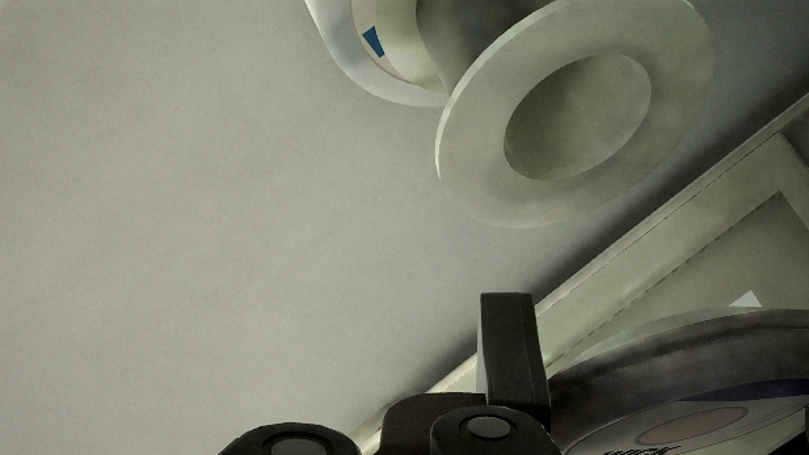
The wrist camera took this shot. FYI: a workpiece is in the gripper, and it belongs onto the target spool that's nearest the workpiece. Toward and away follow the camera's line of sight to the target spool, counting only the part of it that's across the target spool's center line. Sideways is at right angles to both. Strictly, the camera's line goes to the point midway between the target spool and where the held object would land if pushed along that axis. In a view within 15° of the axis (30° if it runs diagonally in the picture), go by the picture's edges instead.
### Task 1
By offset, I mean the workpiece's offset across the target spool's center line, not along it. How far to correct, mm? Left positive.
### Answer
-5.2 mm

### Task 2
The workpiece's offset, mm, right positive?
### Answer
-5.2 mm

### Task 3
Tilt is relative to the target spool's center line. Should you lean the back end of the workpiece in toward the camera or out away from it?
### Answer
toward

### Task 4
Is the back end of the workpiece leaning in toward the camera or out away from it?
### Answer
away

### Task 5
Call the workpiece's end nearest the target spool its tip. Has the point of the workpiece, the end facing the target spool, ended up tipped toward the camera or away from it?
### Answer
Toward the camera

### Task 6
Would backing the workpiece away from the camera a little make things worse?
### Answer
Yes

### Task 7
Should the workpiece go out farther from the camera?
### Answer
No

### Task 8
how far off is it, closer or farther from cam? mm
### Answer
farther, 11.4 mm

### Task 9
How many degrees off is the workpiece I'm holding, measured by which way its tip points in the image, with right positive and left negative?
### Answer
11.0°

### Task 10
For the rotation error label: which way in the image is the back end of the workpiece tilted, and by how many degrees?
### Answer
Left, 11.0°
